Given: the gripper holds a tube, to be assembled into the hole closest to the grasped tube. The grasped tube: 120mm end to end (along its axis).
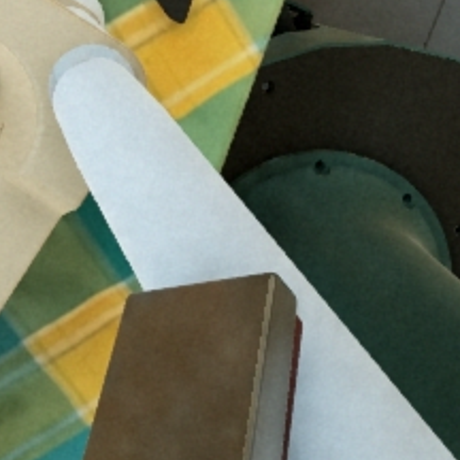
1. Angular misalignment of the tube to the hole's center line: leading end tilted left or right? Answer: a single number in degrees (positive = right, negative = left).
-13
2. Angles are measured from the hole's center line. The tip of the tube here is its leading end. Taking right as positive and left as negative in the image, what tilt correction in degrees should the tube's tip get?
13°
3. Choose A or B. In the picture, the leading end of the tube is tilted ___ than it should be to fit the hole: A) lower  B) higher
B
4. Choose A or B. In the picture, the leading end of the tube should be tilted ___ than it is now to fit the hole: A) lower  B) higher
A
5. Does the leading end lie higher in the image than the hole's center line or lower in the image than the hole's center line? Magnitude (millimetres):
lower, 0.6 mm
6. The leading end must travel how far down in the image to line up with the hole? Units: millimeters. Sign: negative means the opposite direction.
-0.6
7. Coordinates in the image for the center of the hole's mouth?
(92, 88)
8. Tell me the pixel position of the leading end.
(93, 95)
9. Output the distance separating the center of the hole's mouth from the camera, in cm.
16.1 cm
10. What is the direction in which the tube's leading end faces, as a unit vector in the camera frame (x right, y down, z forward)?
[-0.35, -0.40, 0.85]
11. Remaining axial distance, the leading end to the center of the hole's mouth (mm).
Can't tell exactly from nearly end-on: about 0 to 8 mm. A side view would help.
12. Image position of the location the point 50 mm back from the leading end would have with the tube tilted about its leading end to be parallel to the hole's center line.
(119, 159)
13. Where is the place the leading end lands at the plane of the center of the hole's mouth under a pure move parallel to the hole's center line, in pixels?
(91, 91)
